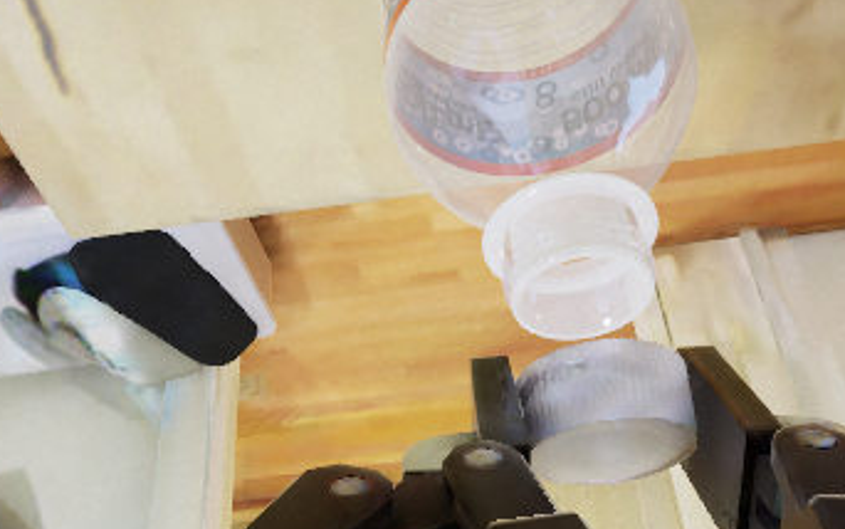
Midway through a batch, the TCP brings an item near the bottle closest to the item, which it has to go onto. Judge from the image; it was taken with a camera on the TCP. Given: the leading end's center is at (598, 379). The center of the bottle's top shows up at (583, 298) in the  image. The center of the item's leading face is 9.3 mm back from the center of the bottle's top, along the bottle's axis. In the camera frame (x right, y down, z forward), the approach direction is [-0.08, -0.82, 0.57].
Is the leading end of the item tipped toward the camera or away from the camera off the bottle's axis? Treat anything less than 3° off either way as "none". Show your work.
If it were straight, the item would be seen about 59° from end-on
It's seen about 64° from end-on
Its rear end leans 64 - 59 = 5° away from the camera, so its leading end points toward the camera
Answer: Toward
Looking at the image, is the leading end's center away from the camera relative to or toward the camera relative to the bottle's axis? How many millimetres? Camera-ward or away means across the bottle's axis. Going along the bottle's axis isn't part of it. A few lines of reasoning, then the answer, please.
Leading end at (598, 379), bottle at (583, 298)
Gap along the axis ≈ 9.3 mm
Pushed straight on, it lands at (590, 336)
Its miss has a component of 38.7 px away from the camera
Scale that way ≈ 3.22 px/mm
Offset = 38.7 / 3.22 = 12.0 mm
Answer: 12.0 mm away
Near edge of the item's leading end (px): (590, 338)
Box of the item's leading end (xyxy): [514, 336, 684, 416]
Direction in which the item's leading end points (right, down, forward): [-0.07, -0.86, 0.50]
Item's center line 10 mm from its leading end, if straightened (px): (608, 428)
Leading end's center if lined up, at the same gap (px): (592, 342)
